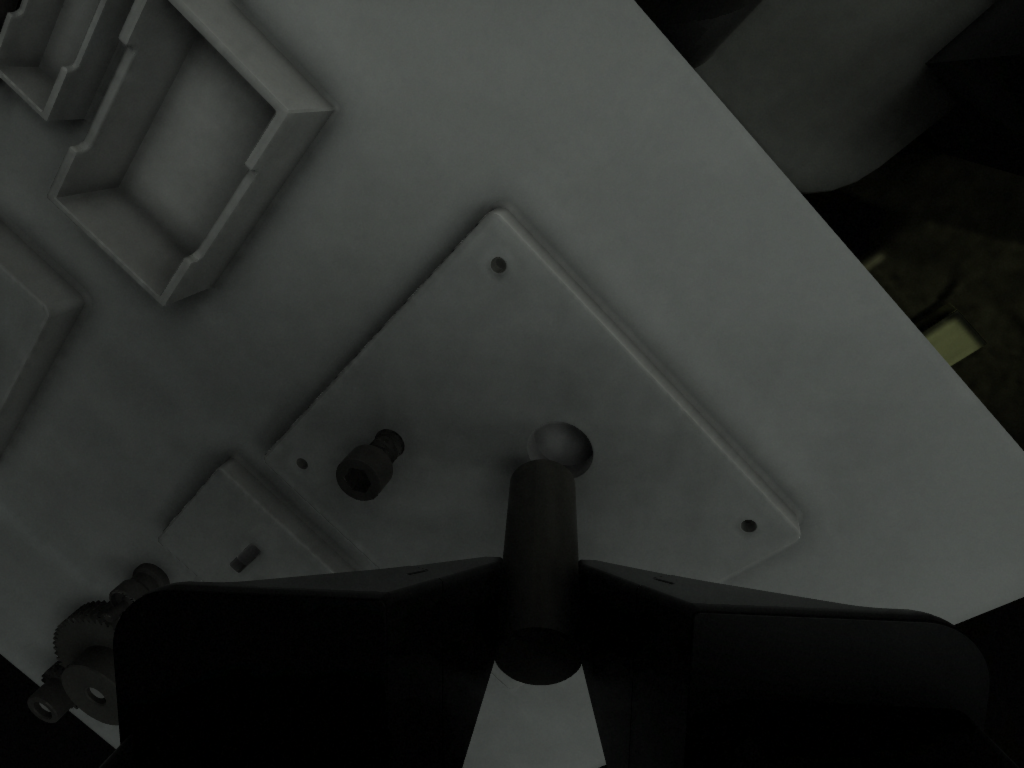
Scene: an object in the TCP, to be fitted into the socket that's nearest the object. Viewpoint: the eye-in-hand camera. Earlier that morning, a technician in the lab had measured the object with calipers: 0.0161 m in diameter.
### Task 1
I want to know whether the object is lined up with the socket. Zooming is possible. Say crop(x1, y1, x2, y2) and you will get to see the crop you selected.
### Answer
crop(330, 340, 710, 720)
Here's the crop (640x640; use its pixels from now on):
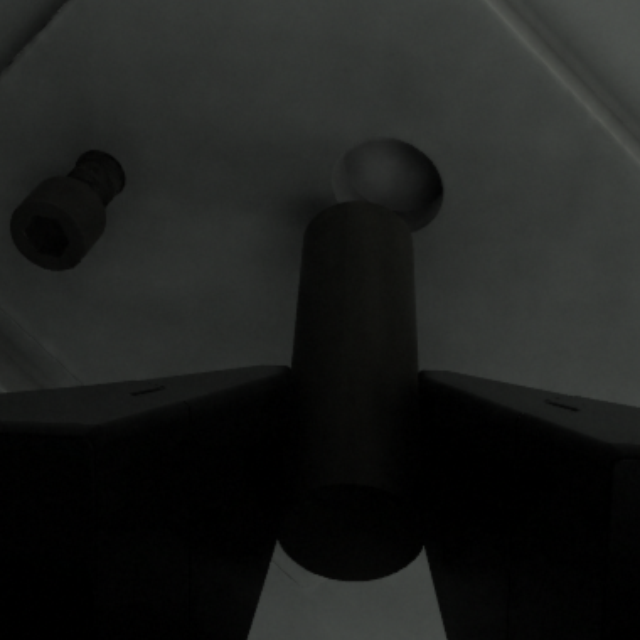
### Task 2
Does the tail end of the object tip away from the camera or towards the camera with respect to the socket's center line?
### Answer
Away
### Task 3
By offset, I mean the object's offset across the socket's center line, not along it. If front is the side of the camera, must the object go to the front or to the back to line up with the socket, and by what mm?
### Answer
To the front, 3 mm.
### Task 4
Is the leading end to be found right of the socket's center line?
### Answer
No
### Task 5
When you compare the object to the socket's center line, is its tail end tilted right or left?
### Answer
Right
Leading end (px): (358, 242)
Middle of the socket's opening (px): (387, 187)
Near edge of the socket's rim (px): (404, 142)
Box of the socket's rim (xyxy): [333, 138, 442, 235]
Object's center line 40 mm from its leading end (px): (352, 467)
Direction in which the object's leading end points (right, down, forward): [0.06, -0.51, 0.86]
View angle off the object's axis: 39°
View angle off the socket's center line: 33°
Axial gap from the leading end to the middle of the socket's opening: 12 mm
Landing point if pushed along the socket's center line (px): (375, 200)
